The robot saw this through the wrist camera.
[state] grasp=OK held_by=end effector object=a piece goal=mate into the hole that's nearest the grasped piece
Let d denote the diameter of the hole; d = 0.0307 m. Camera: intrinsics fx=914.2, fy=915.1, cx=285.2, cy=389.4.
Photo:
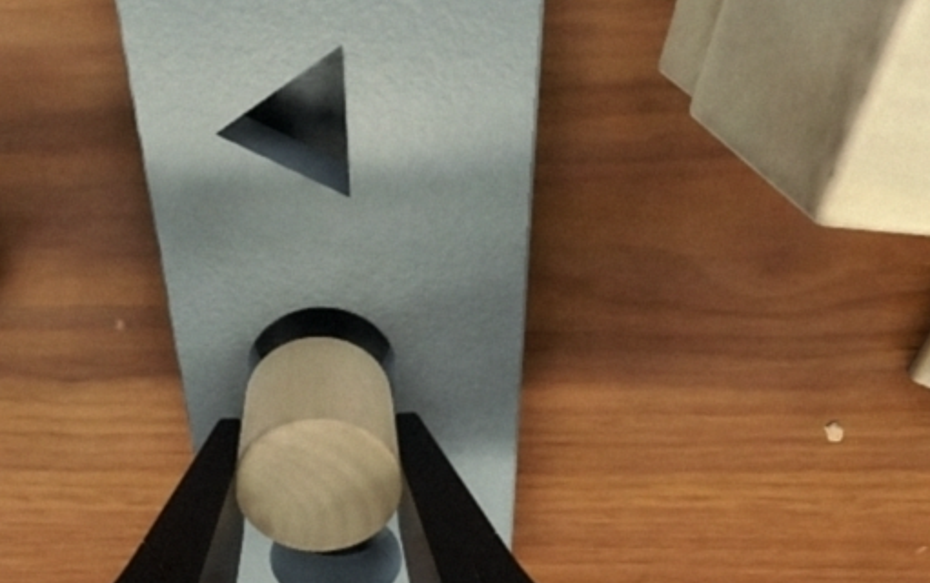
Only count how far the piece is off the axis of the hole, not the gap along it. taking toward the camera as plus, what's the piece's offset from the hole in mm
-2.5 mm
